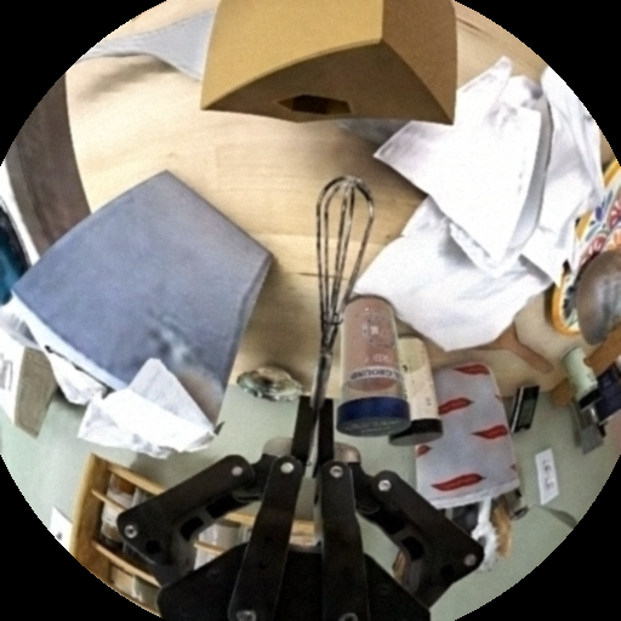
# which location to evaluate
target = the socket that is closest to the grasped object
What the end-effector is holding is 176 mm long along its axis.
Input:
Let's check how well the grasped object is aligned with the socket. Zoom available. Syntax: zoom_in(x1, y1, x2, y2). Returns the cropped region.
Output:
zoom_in(170, 50, 500, 380)
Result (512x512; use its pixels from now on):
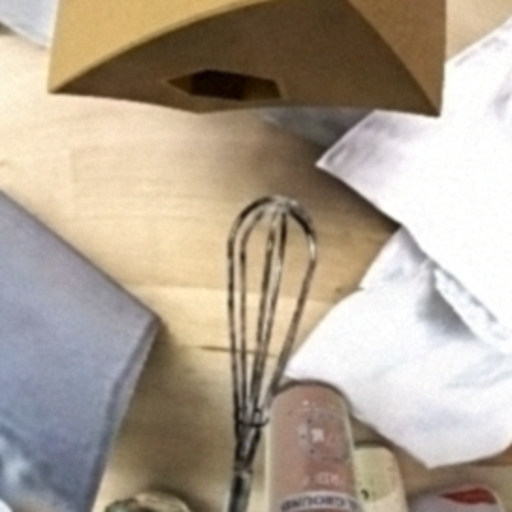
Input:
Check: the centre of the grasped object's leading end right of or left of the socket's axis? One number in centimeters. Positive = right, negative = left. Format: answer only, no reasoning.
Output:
1.24
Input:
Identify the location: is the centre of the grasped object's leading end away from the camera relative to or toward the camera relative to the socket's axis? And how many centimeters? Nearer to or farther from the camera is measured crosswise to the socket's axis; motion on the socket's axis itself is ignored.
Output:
0.02 cm toward
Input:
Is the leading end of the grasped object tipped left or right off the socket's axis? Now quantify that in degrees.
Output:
0 degrees
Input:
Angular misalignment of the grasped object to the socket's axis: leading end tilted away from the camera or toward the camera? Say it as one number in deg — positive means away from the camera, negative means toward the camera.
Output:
4
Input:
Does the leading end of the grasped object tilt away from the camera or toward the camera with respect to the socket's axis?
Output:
Away
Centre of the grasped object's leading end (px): [281, 196]
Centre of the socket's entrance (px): [226, 87]
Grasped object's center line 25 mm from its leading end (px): [265, 318]
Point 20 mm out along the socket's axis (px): [217, 183]
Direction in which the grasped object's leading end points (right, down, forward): [0.10, -0.87, -0.49]
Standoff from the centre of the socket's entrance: 2.12 cm
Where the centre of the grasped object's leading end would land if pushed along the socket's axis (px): [293, 94]
